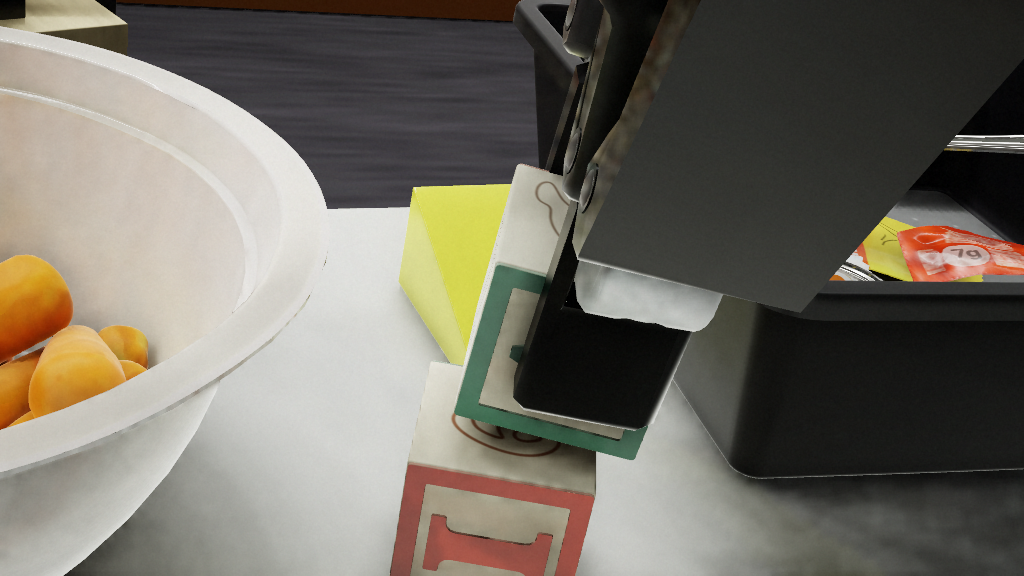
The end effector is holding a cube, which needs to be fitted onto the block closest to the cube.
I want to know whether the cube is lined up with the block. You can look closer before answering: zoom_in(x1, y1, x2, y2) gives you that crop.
zoom_in(370, 136, 810, 576)
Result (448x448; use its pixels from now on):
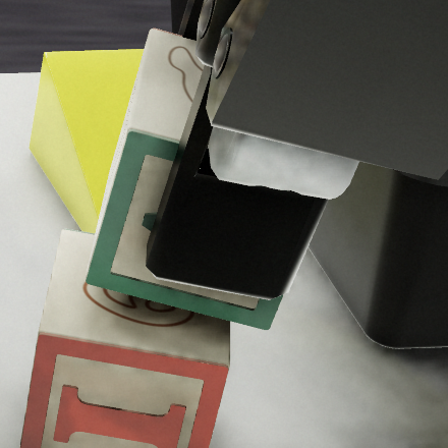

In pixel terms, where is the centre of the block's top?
(141, 292)

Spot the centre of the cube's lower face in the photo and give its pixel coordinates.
(184, 247)

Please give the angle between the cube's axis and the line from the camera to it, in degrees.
52 deg

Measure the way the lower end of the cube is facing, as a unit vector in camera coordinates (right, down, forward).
[-0.24, 0.79, 0.56]

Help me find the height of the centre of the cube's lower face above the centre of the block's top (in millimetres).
6.1 mm

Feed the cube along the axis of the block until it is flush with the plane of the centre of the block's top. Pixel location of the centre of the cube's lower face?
(178, 277)

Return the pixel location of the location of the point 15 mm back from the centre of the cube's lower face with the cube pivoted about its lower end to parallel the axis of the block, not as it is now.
(202, 168)

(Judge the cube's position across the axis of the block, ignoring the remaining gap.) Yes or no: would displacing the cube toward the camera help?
Yes

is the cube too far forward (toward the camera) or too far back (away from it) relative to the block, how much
too far back, 6.3 mm

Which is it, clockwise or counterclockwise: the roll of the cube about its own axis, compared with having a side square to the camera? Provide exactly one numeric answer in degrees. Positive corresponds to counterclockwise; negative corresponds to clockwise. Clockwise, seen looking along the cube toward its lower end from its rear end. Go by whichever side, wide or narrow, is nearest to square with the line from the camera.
+7

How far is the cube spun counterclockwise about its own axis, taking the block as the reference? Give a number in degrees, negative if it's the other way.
-1

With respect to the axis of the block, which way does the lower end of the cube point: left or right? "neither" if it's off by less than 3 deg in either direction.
left

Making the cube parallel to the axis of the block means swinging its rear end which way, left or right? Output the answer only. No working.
left

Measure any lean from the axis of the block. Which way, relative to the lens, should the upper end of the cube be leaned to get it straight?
Away from the lens

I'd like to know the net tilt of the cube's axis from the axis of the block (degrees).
8 deg
